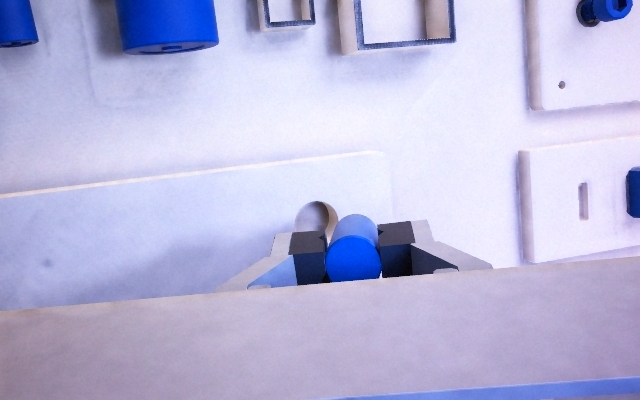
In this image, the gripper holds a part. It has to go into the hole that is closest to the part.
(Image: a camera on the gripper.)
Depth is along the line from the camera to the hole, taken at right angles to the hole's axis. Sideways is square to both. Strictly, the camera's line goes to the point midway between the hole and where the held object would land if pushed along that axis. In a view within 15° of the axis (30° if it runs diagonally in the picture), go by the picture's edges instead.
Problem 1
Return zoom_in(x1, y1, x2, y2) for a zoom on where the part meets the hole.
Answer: zoom_in(200, 100, 460, 360)
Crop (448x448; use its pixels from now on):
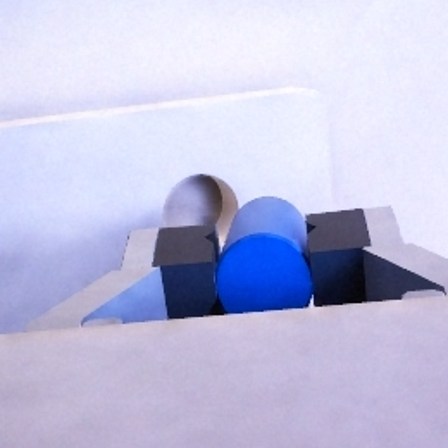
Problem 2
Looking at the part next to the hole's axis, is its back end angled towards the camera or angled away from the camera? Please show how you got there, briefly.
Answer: Leading end at [268, 234]
30 mm back along its center line: [265, 261]
If it were straight, that would be at [321, 264]
The difference has a component of 45.5 px towards the camera
At about 5.35 px/mm, that's 45.5 / 5.35 = 8.5 mm
Its back end leans asin(8.5 / 30) = 16° that way, so its leading end points away from the camera
Answer: towards
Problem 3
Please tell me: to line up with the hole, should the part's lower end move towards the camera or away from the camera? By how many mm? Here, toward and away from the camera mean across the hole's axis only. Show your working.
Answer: Leading end at [268, 234], hole at [201, 213]
Gap along the axis ≈ 24.6 mm
Pushed straight in, it lands at [235, 215]
Its miss has a component of 29.9 px away from the camera
Scale that way ≈ 4.27 px/mm
Offset = 29.9 / 4.27 = 7.0 mm
Answer: towards, 7.0 mm
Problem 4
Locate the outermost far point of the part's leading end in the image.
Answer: [300, 256]
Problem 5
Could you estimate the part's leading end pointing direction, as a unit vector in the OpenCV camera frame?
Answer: [0.07, -0.10, 0.99]
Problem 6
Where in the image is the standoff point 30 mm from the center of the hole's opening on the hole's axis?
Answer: [238, 237]
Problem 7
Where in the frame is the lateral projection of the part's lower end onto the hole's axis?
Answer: [231, 232]
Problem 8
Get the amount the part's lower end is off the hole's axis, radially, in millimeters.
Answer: 7.9 mm
